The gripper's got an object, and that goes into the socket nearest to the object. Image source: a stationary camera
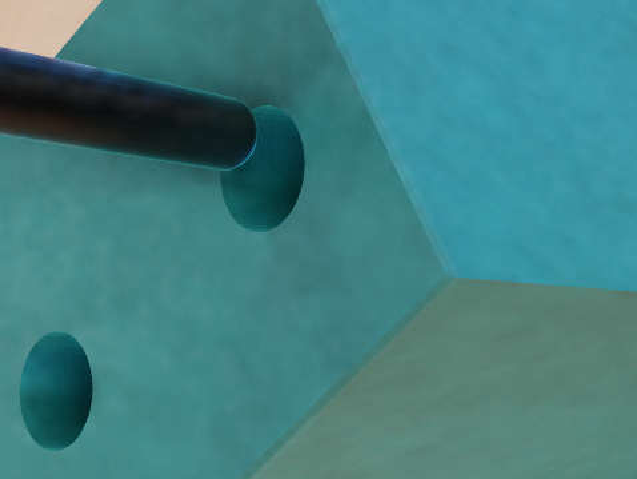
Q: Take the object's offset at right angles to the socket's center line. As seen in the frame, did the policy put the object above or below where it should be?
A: Above
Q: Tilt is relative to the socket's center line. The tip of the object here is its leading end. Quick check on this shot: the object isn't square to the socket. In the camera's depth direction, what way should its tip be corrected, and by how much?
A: Toward the camera, 2°
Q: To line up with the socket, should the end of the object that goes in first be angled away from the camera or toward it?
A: toward
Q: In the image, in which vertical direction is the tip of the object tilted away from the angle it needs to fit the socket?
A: Down
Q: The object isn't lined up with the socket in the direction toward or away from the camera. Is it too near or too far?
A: Too far
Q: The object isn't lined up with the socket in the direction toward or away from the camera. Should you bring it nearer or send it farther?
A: Nearer
